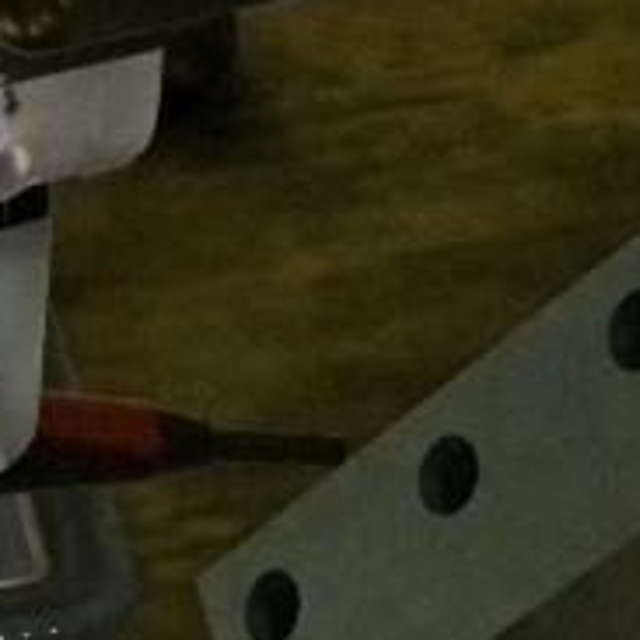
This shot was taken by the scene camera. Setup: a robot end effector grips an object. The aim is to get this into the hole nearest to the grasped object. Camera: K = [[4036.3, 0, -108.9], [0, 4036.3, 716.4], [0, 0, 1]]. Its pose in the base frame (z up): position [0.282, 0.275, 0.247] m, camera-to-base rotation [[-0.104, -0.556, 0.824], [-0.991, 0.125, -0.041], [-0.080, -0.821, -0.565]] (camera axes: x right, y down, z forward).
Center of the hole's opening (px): [448, 475]
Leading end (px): [336, 451]
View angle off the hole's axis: 45°
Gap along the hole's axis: 20.4 mm
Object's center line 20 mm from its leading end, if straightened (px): [159, 412]
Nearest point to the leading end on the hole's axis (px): [281, 438]
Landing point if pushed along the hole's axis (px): [502, 488]

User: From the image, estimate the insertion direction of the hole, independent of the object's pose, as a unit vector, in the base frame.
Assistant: [0.36, -0.78, -0.51]

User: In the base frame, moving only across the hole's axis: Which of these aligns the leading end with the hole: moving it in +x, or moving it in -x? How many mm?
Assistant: 5.6 mm +x

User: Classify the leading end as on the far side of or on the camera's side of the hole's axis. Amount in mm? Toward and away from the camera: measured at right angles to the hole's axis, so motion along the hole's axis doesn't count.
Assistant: 6.8 mm to the camera's side

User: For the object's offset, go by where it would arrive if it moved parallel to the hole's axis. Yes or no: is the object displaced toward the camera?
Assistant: Yes

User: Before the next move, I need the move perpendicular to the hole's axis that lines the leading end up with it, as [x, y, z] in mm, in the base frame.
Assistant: [5.6, 3.6, -1.5]

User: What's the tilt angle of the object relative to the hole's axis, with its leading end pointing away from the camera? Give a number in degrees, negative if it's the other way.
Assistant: 4
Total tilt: 7°
